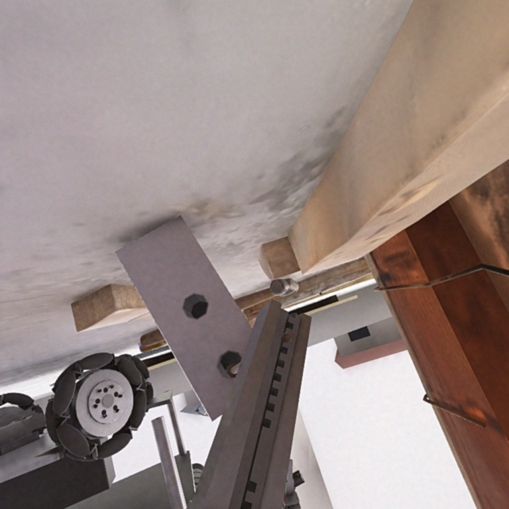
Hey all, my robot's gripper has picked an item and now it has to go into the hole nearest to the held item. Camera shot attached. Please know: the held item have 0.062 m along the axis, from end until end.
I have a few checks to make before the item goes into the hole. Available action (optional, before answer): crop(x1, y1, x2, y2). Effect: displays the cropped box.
crop(200, 310, 300, 410)
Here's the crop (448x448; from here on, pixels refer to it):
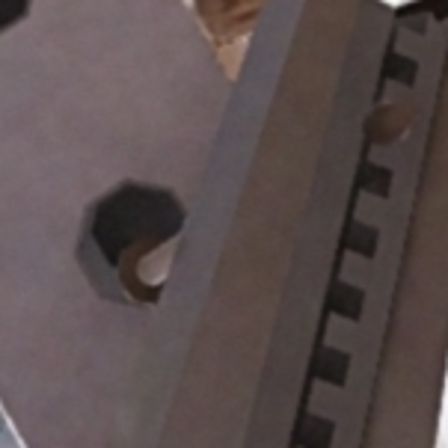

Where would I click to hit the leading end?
(147, 272)

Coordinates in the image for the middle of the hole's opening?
(136, 242)

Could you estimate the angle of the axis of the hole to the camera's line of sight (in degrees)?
4

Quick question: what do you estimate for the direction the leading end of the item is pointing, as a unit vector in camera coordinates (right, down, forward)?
[-0.33, 0.47, 0.82]

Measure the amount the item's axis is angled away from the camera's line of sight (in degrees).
19

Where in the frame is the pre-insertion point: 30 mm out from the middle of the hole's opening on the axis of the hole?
(132, 271)

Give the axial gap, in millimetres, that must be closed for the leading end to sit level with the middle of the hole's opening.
Hard to tell from nearly end-on: about 0 to 17 mm. A side view would help.

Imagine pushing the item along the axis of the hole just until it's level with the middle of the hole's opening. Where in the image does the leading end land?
(147, 268)

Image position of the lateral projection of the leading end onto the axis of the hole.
(135, 245)

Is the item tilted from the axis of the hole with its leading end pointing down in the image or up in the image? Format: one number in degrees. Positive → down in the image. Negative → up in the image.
14

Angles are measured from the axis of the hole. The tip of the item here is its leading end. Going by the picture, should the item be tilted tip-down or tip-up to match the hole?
tip-up

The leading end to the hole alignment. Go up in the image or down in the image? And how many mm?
2.5 mm up

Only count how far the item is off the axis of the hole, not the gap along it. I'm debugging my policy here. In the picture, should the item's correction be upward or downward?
Upward

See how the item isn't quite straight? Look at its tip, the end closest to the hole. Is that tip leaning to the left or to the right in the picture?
Left

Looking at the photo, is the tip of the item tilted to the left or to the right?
To the left.
